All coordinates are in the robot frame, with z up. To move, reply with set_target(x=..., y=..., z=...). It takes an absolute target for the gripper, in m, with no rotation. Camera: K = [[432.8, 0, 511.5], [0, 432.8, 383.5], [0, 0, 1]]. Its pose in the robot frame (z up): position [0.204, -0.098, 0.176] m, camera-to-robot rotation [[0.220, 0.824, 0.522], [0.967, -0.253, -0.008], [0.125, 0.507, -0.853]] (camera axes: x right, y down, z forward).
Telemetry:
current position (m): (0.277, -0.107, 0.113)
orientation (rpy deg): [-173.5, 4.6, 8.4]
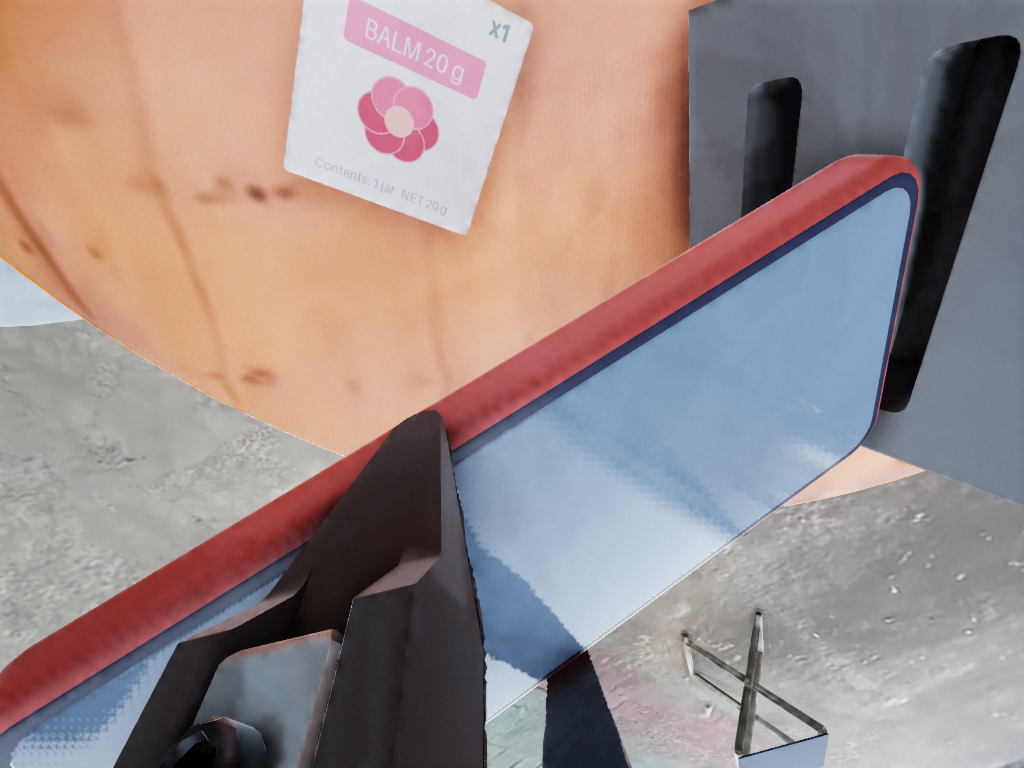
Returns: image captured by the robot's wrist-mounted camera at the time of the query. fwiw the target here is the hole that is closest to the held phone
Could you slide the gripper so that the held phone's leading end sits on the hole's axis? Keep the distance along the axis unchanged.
set_target(x=0.267, y=-0.106, z=0.115)
